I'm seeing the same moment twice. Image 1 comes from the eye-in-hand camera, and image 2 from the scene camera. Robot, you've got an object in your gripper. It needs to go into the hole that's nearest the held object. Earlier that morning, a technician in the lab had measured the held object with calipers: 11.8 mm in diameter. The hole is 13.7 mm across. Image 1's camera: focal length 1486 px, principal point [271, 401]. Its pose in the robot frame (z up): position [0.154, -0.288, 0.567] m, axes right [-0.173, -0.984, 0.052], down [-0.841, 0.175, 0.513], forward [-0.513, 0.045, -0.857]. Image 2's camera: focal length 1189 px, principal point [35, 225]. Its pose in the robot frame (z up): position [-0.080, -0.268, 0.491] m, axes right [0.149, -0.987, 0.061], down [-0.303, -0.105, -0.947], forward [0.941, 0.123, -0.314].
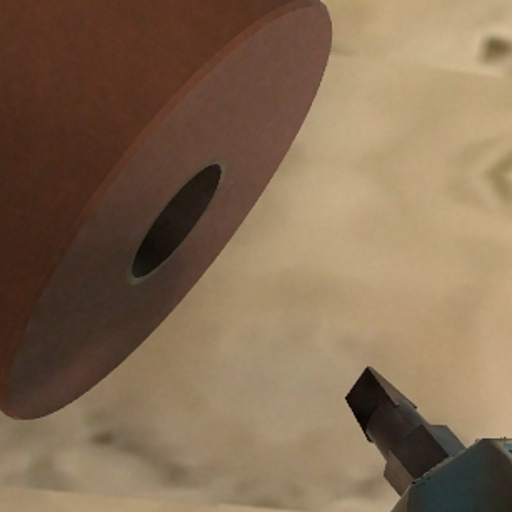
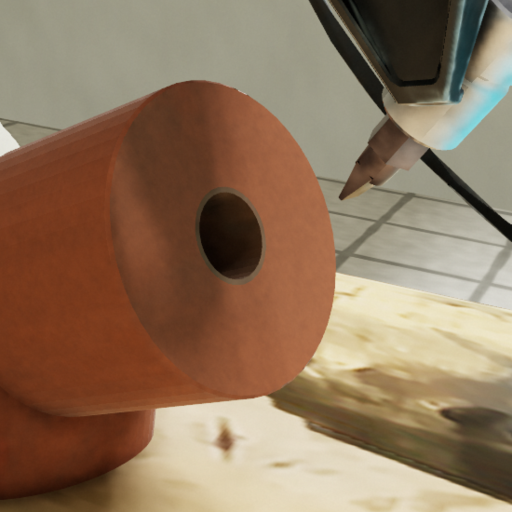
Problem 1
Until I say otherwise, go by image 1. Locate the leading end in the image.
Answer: [357, 382]
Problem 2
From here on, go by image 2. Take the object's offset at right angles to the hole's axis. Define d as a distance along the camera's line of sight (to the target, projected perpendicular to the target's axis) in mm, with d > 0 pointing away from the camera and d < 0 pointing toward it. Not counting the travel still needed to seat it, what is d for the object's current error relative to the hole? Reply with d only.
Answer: -1.1
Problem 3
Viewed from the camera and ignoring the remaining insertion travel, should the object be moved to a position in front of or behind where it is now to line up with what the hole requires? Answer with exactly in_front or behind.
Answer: behind
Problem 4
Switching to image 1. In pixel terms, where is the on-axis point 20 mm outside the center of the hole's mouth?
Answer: [338, 347]
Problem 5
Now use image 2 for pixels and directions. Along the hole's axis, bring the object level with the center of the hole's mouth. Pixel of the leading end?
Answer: [224, 229]
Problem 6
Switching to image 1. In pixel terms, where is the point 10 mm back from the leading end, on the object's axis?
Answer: [418, 454]
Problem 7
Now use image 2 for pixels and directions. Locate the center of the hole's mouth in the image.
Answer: [231, 235]
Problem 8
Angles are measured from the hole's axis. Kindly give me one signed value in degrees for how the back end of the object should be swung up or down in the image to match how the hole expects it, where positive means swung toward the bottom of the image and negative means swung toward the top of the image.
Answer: +28.7°
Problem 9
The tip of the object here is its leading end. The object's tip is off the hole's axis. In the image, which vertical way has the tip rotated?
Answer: Down
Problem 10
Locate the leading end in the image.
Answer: [348, 196]
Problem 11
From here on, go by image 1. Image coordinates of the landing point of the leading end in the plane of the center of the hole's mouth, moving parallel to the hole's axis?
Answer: [166, 233]
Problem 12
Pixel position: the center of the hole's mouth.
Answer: [177, 221]
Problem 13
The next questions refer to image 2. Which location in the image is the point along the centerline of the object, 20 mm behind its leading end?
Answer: [440, 94]
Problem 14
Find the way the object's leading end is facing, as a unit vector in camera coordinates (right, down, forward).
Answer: [-0.41, 0.63, 0.66]
